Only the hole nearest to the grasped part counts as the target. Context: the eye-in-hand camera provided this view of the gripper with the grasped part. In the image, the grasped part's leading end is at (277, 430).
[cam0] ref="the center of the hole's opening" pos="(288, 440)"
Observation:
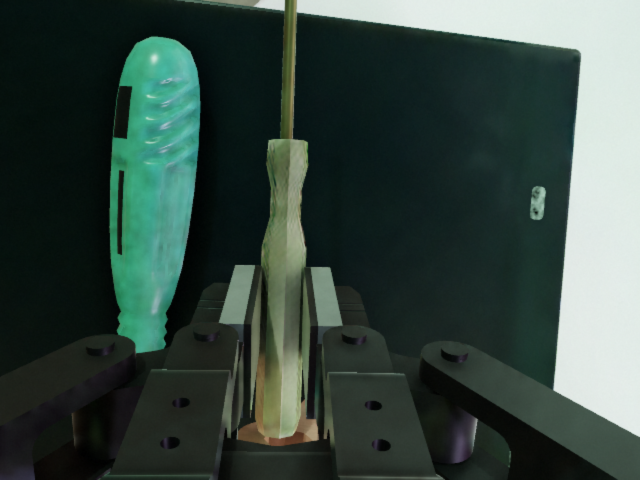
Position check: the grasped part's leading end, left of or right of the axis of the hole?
left

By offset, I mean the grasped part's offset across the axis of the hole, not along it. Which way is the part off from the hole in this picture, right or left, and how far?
Left, 3.2 mm

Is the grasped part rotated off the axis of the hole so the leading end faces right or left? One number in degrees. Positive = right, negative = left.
4

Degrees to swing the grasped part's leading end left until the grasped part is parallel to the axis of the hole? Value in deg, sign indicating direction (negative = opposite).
4

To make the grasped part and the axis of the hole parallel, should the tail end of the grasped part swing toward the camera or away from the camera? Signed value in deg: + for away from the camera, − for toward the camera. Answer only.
-1
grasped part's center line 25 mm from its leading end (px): (280, 336)
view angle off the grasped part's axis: 69°
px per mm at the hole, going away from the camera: 1.6
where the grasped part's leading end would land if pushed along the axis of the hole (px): (276, 438)
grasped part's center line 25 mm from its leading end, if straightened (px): (287, 337)
